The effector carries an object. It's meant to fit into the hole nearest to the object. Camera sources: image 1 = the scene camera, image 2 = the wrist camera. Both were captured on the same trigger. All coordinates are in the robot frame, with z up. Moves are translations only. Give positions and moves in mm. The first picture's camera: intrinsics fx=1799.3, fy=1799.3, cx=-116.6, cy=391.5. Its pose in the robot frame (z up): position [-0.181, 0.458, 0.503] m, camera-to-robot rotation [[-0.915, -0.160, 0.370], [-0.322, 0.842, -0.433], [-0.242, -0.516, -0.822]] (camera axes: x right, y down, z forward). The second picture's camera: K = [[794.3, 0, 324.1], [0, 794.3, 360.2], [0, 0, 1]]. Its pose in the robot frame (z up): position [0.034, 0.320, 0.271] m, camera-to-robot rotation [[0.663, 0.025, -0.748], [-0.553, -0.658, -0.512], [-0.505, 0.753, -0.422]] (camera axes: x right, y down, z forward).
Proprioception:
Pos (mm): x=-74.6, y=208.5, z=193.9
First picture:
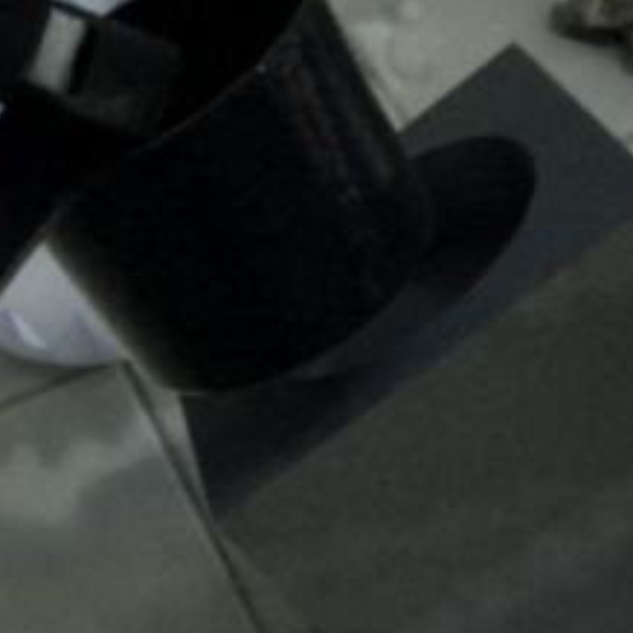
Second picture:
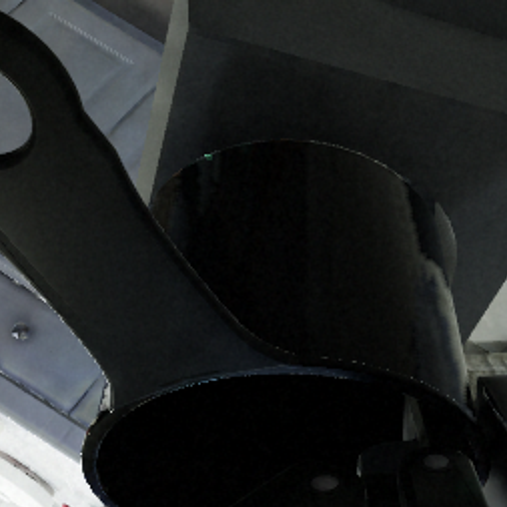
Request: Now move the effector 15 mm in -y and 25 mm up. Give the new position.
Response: x=-74.6, y=193.5, z=218.9
